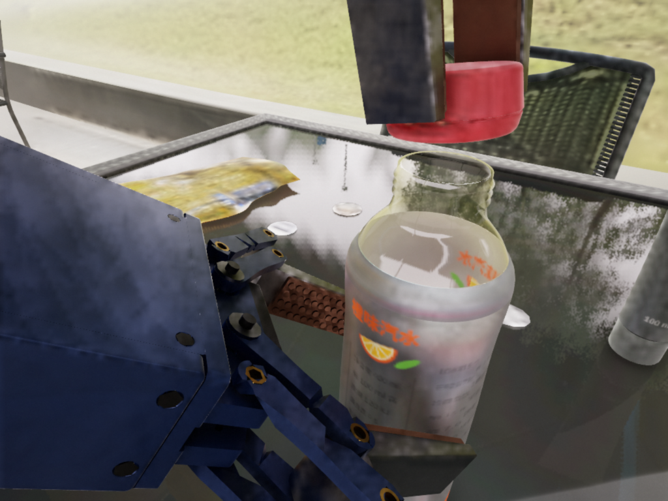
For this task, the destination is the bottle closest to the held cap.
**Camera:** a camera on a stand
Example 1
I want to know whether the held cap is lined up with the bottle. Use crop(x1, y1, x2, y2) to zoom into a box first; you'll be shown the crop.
crop(360, 30, 550, 220)
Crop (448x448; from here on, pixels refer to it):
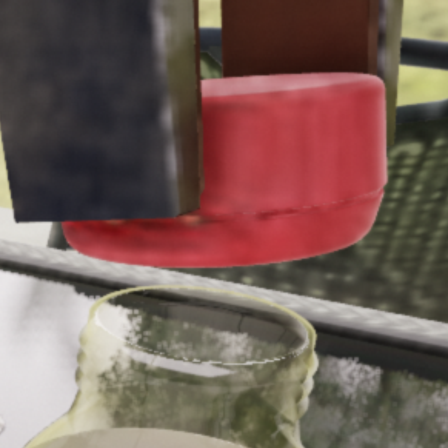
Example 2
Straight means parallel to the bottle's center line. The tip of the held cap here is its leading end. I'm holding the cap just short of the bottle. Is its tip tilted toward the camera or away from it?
Toward the camera.
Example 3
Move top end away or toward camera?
toward
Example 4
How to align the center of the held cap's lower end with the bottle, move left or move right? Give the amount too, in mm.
0 mm
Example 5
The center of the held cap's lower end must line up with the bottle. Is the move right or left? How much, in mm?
0 mm
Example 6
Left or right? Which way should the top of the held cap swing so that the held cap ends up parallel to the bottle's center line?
Right
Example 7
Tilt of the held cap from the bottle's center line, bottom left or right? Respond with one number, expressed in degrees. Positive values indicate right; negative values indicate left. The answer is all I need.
7.7
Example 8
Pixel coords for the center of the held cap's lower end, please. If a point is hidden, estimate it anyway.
[212, 238]
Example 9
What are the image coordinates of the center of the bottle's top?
[200, 321]
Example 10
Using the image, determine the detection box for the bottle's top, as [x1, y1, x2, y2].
[88, 285, 316, 364]
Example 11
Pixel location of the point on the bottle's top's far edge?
[206, 287]
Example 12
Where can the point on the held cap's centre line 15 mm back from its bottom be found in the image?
[217, 111]
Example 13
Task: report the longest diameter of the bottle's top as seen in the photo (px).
230 px
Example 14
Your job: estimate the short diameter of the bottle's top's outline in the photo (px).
76 px
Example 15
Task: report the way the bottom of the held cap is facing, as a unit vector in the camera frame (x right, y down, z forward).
[0.08, 0.90, 0.43]
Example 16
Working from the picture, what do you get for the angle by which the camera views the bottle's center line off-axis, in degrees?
70.7 degrees
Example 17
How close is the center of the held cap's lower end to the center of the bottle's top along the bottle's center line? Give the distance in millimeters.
11 mm
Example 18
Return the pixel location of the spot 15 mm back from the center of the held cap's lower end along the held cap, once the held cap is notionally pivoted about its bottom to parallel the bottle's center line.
[234, 113]
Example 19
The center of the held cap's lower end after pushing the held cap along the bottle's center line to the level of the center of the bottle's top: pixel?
[198, 320]
